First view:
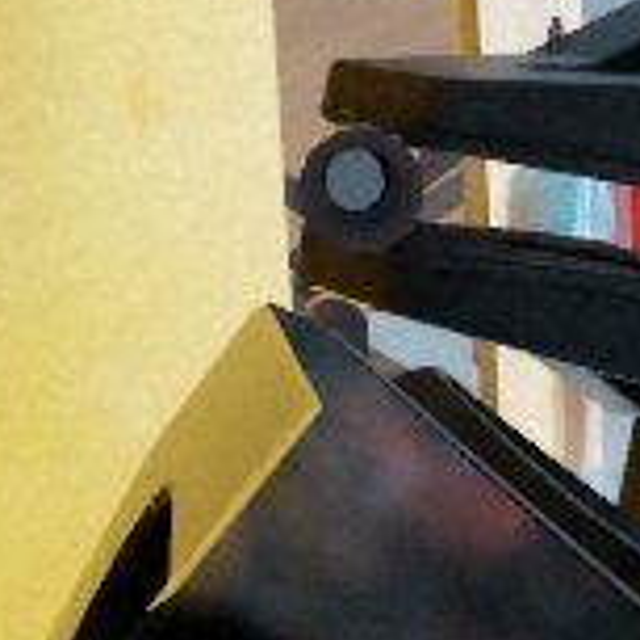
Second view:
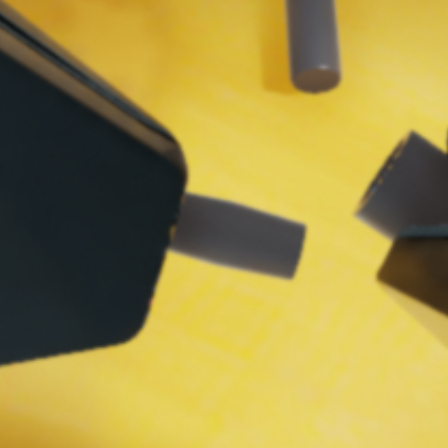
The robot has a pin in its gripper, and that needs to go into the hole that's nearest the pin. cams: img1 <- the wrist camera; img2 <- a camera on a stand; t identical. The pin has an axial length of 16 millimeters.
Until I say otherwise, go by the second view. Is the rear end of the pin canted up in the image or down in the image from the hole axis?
down
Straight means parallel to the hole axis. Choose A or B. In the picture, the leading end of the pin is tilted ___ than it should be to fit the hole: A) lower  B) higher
B
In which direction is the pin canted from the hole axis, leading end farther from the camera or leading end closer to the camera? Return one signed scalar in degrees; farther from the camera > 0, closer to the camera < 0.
5
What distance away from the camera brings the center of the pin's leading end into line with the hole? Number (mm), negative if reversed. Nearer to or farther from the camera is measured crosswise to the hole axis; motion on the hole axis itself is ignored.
2
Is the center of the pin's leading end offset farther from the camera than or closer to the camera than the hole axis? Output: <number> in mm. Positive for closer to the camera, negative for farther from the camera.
2
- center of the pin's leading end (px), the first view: [334, 329]
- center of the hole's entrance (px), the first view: [360, 190]
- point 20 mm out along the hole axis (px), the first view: [366, 217]
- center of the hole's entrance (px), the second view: [382, 172]
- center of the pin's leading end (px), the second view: [298, 252]
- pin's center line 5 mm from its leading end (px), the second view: [236, 236]
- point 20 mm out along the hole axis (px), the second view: [172, 31]
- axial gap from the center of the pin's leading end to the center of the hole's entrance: 2 mm
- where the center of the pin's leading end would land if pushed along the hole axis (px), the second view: [320, 266]
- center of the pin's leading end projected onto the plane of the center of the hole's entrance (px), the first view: [334, 324]
